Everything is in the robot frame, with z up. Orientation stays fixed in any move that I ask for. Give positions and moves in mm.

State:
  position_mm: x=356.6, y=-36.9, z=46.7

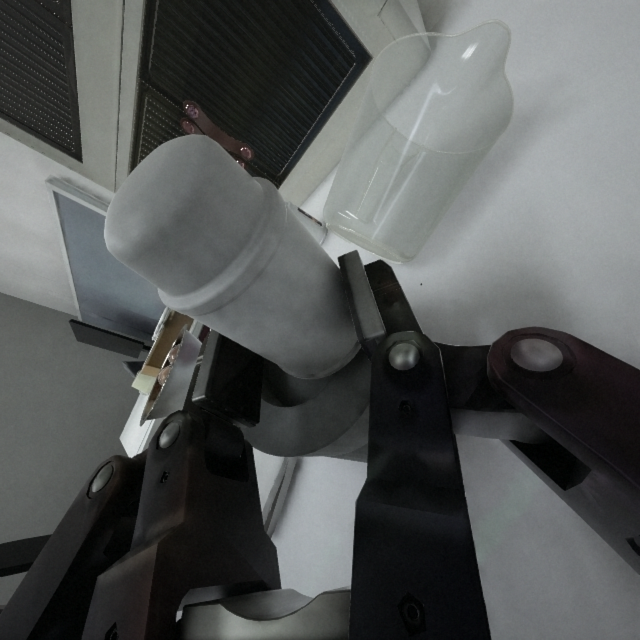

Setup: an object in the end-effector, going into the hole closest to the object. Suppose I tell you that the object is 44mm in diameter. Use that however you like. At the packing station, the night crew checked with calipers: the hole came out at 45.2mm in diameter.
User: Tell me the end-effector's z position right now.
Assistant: 46.7 mm
